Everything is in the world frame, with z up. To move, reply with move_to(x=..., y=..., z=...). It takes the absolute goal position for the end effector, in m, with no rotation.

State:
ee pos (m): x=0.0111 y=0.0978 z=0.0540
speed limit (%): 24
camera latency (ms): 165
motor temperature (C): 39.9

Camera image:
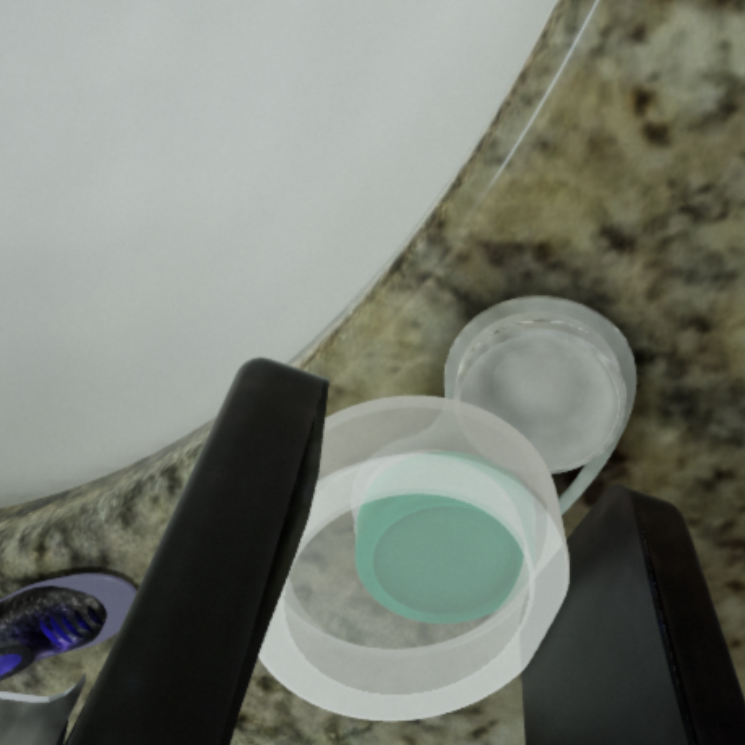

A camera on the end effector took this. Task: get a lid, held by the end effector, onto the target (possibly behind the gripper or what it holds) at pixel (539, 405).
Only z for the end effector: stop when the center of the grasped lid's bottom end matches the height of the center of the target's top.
move_to(x=0.0111, y=0.0978, z=0.0171)
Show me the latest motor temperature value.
39.9 C
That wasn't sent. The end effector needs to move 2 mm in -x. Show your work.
Now at x=0.0111 y=0.0978 z=0.0540
Move by x=-0.0020 y=0.0000 z=0.0000
x: 0.0111 - 0.0020 = 0.0091
y: 0.0978 + 0.0000 = 0.0978
z: 0.0540 + 0.0000 = 0.0540
So: move_to(x=0.0091, y=0.0978, z=0.0540)
